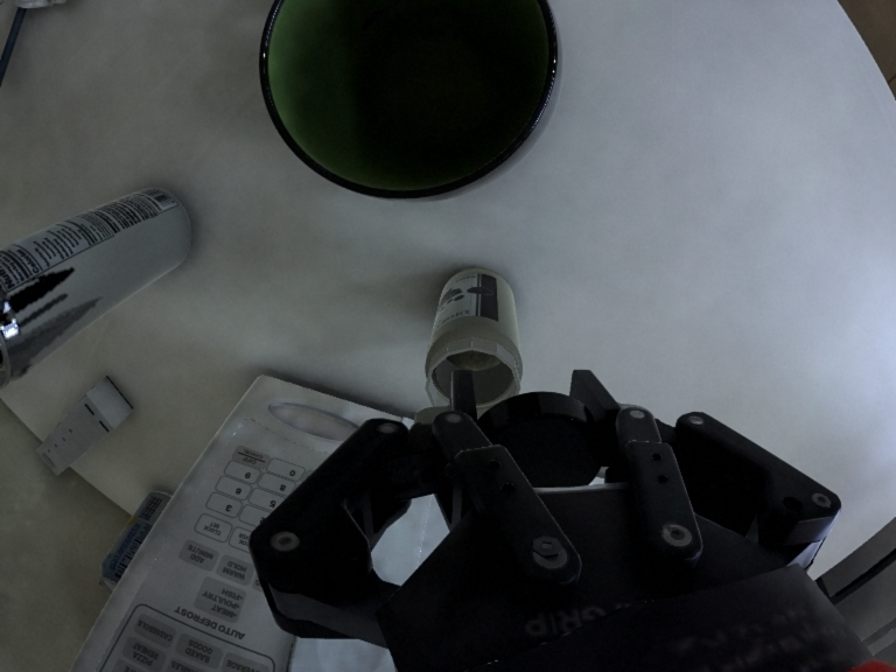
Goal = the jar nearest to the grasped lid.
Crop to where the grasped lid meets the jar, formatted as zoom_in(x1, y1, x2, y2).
zoom_in(320, 240, 680, 600)
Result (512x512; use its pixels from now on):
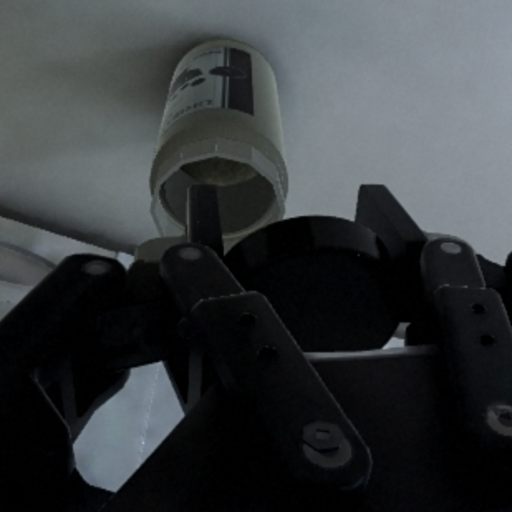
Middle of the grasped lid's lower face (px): (302, 289)
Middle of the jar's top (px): (217, 211)
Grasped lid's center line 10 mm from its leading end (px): (309, 319)
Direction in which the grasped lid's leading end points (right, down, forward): [-0.01, -0.50, 0.87]
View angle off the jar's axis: 35 deg
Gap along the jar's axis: 35.5 mm
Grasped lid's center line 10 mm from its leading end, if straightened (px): (305, 318)
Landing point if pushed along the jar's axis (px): (293, 205)
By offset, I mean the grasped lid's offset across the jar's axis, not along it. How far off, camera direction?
1.2 mm too close to the camera.
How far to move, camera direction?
1.2 mm away from the camera.
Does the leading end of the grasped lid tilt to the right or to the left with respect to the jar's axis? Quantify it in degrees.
Left, 5 deg
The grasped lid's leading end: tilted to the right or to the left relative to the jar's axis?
Left
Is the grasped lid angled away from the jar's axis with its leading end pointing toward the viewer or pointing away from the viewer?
Toward
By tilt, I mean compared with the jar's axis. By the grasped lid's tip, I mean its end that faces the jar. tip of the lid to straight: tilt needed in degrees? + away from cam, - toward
+2°
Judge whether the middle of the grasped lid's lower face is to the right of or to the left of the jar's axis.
Right
